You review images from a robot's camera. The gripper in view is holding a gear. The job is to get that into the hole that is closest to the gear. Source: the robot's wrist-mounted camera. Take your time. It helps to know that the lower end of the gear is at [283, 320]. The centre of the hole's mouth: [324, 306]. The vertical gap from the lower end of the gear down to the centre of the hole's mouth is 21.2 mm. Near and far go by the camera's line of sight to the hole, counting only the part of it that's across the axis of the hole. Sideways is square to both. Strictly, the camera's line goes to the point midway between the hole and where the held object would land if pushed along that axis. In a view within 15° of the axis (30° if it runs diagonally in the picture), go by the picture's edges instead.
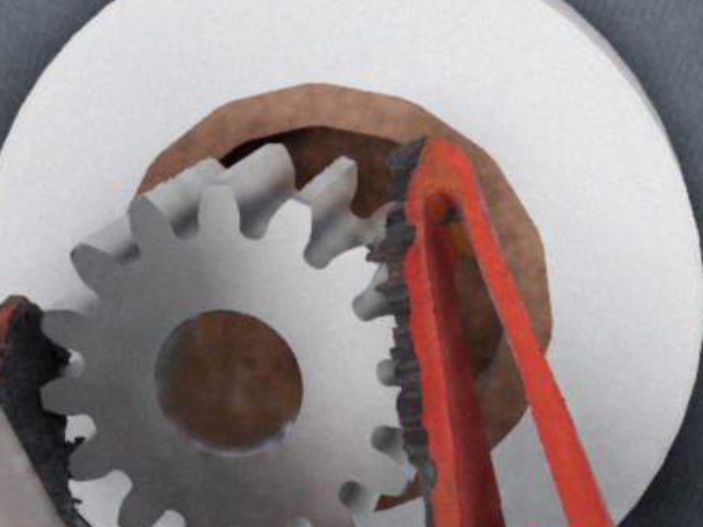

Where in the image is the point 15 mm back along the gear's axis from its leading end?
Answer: [252, 356]
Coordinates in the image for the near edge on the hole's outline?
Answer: [418, 153]
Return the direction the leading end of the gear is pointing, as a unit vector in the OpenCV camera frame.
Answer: [0.23, -0.22, 0.95]
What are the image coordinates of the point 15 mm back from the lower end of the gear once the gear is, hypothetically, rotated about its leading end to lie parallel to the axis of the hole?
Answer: [256, 360]
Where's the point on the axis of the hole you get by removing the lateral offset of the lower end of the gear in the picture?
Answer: [295, 356]
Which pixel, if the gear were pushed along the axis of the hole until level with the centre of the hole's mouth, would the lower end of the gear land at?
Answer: [313, 273]
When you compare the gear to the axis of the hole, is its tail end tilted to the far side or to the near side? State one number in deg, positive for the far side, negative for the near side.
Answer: -1
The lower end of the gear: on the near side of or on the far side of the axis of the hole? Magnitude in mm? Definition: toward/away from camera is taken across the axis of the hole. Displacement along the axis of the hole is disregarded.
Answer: 3.1 mm to the near side
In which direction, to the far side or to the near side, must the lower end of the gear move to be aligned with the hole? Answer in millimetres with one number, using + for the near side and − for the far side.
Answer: -3.1
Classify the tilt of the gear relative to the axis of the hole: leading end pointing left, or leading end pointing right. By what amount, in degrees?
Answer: 3 degrees right
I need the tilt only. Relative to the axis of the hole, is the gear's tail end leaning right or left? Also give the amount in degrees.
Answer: 3 degrees left
